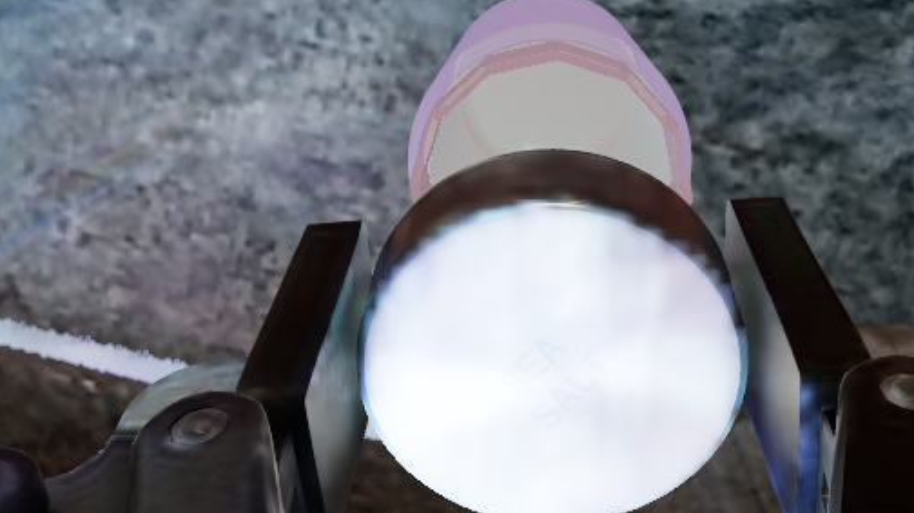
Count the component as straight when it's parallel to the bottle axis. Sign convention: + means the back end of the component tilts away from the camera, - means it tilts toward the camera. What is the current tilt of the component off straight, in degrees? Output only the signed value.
+10
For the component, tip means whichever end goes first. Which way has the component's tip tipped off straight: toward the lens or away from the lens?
Toward the lens, by 10°.
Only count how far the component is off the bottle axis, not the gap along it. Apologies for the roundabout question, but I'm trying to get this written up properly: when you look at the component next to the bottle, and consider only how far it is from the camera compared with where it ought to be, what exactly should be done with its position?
Move it closer to the camera
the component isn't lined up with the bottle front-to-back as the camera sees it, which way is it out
back, away from the camera
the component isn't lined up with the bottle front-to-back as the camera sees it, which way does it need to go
forward, toward the camera
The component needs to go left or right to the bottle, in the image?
Right
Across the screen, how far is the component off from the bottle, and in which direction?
0.7 mm to the left
